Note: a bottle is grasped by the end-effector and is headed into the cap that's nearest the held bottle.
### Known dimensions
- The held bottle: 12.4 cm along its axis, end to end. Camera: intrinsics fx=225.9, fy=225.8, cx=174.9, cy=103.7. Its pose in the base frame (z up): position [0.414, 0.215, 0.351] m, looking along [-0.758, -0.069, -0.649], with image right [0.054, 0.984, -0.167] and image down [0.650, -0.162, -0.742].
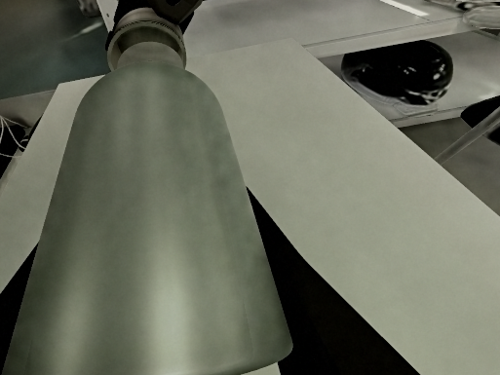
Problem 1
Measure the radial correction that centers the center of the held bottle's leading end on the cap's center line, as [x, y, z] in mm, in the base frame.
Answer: [0.0, -1.5, 3.4]
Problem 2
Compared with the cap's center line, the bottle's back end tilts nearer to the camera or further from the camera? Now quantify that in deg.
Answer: Further, 6°
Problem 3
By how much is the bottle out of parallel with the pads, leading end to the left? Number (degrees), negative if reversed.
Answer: -1
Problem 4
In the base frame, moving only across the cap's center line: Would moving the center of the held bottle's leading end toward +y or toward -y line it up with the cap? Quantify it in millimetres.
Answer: -y, 1.5 mm
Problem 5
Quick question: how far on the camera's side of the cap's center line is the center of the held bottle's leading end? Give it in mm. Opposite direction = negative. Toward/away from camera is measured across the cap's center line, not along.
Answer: -2.8
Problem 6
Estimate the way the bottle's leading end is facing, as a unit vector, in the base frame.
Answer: [-0.99, -0.01, 0.11]
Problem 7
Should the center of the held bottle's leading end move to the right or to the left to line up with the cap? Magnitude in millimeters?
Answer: Left, 2.4 mm
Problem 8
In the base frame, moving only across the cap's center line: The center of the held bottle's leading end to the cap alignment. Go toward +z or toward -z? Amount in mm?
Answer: +z, 3.4 mm
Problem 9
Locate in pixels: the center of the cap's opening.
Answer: (147, 61)
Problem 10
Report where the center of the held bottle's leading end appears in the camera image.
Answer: (150, 70)
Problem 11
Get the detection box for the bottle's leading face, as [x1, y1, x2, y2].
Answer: [117, 41, 183, 94]
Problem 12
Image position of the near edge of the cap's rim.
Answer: (149, 25)
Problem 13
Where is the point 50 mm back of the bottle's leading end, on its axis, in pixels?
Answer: (151, 134)
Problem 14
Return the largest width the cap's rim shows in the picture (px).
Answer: 73 px
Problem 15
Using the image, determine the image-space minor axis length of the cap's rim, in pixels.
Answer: 63 px
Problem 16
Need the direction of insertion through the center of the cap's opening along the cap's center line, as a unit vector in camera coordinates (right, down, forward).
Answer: [-0.05, -0.65, 0.76]
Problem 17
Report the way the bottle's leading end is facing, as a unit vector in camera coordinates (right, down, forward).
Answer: [-0.09, -0.73, 0.68]
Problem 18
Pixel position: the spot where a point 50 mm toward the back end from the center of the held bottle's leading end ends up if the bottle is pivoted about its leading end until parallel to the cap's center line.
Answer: (147, 127)
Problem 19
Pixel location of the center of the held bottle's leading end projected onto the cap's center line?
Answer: (147, 66)
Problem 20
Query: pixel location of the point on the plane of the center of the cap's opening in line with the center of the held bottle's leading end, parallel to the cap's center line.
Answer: (151, 65)
